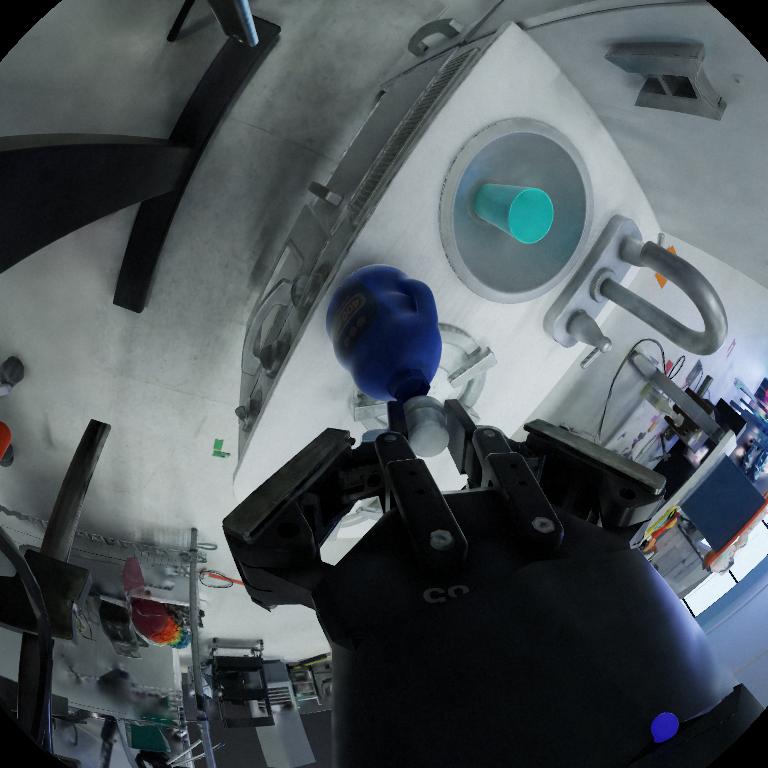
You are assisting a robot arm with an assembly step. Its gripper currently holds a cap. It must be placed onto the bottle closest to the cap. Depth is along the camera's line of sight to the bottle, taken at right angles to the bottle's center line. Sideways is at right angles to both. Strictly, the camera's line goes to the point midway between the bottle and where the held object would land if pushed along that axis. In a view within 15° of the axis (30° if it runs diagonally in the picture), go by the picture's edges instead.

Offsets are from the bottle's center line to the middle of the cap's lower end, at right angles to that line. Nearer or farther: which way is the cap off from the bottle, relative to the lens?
Farther
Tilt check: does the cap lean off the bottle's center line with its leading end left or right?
right
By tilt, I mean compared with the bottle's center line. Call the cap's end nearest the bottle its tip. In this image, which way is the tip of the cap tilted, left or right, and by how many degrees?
Right, 5 degrees
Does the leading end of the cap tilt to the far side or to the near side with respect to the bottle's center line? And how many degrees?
18° to the far side
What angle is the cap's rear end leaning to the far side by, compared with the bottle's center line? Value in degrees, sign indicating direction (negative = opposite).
-18
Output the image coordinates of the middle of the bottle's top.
x=412, y=391
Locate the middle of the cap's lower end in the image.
x=421, y=416
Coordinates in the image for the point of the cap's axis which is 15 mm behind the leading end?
x=426, y=431
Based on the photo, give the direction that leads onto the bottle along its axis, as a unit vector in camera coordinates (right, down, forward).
[-0.28, -0.59, 0.76]
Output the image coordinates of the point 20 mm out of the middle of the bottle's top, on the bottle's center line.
x=427, y=417
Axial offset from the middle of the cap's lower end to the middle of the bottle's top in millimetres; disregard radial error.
7 mm
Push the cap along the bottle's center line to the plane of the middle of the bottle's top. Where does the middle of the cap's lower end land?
x=416, y=407
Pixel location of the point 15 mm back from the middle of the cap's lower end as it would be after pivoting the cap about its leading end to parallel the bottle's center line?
x=432, y=436
